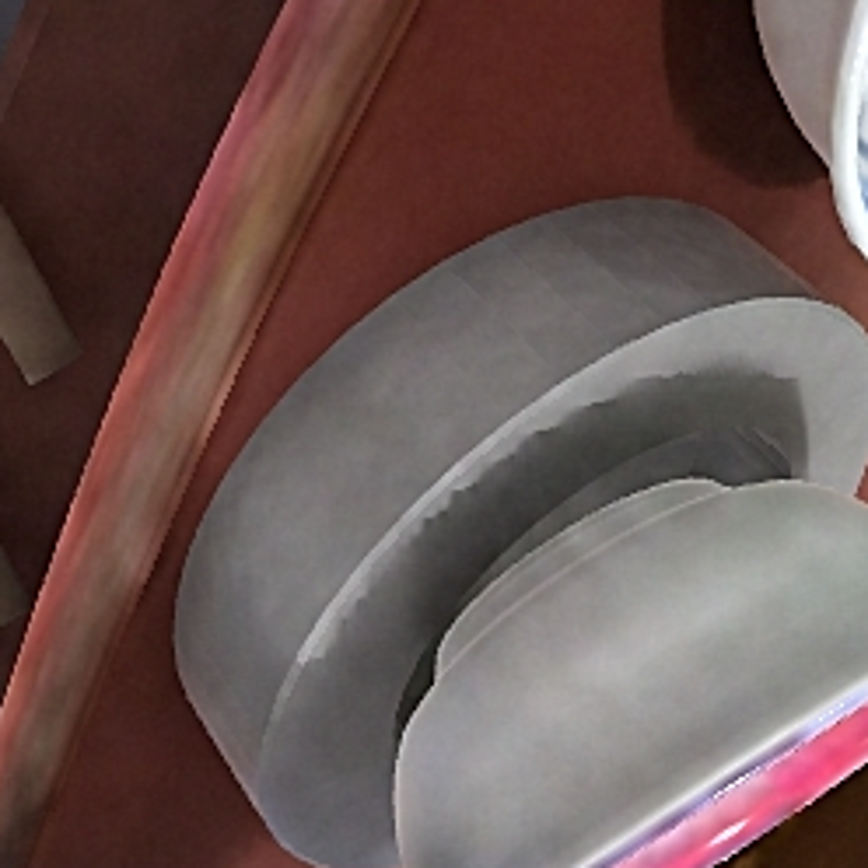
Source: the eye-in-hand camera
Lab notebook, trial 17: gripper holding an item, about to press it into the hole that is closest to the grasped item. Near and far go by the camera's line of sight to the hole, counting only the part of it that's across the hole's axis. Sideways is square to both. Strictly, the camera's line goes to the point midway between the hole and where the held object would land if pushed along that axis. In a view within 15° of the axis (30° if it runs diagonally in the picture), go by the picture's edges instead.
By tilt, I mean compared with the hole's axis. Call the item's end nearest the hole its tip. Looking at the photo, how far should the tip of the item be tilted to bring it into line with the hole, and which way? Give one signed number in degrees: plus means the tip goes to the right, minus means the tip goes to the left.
-8°
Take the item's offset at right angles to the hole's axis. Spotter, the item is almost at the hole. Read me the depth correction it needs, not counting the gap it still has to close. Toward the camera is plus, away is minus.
-31 mm
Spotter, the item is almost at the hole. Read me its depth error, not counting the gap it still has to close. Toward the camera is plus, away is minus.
+31 mm
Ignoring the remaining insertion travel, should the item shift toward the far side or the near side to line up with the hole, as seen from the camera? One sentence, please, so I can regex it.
It should shift toward the far side.
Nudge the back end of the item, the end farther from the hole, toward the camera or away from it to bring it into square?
Toward the camera
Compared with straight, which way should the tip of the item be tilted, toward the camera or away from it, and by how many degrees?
Away from the camera, 9°
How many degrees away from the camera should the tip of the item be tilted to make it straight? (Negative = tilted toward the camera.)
9°
